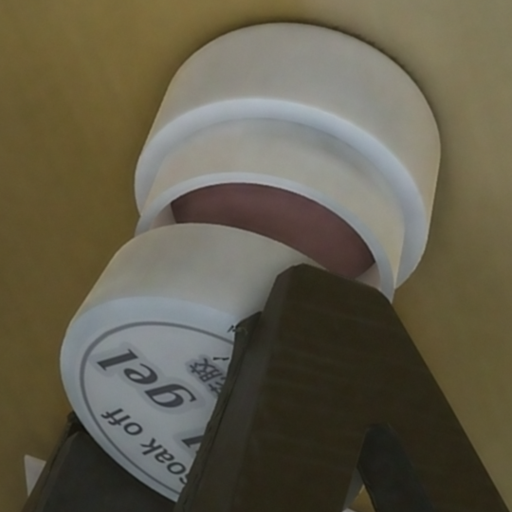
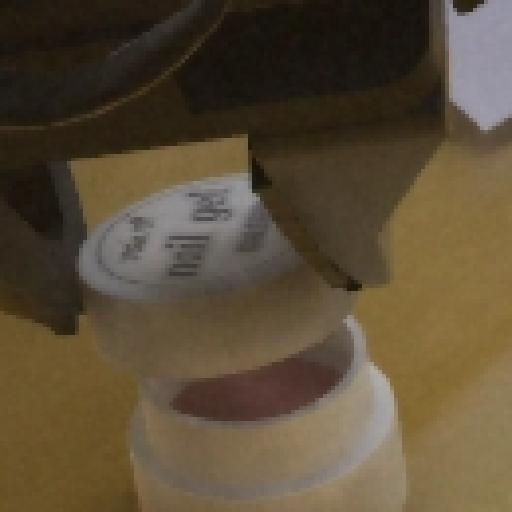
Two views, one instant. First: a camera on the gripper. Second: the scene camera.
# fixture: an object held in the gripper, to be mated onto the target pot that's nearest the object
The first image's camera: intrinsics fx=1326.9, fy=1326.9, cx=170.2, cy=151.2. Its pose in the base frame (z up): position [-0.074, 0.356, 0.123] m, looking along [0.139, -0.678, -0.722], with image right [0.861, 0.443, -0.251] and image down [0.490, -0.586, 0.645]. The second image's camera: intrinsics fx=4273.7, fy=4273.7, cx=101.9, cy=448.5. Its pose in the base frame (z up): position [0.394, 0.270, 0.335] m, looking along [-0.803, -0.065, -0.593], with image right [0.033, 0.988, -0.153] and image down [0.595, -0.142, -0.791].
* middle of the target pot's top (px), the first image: [260, 271]
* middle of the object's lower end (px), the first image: [246, 344]
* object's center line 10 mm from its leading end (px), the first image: [210, 413]
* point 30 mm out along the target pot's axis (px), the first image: [195, 502]
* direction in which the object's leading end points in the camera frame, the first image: [0.40, -0.60, 0.69]
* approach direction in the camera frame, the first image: [0.25, -0.65, 0.72]
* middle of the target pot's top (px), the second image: [251, 358]
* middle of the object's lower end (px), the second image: [226, 313]
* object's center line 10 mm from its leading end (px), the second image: [209, 241]
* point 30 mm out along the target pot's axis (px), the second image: [218, 158]
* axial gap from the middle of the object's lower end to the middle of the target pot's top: 8.3 mm
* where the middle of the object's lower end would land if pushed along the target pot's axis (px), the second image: [235, 367]
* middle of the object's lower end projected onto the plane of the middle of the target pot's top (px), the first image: [261, 287]
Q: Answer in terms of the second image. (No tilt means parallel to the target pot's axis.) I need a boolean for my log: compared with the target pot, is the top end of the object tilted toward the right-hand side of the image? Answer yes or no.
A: no
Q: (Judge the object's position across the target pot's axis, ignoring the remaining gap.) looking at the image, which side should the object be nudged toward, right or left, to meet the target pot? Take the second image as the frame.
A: right
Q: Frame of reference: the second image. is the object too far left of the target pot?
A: yes
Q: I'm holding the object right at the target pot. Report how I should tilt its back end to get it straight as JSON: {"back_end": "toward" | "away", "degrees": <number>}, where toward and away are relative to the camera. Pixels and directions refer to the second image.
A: {"back_end": "toward", "degrees": 9}
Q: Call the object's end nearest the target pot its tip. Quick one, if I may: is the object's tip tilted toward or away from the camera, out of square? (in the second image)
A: Toward
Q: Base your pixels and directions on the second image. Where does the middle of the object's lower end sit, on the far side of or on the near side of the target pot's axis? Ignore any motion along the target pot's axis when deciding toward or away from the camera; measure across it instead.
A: near side
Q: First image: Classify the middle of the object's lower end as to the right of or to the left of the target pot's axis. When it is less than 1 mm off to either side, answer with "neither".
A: neither
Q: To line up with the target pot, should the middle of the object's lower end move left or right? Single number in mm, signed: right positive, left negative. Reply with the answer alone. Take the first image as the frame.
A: -0.6
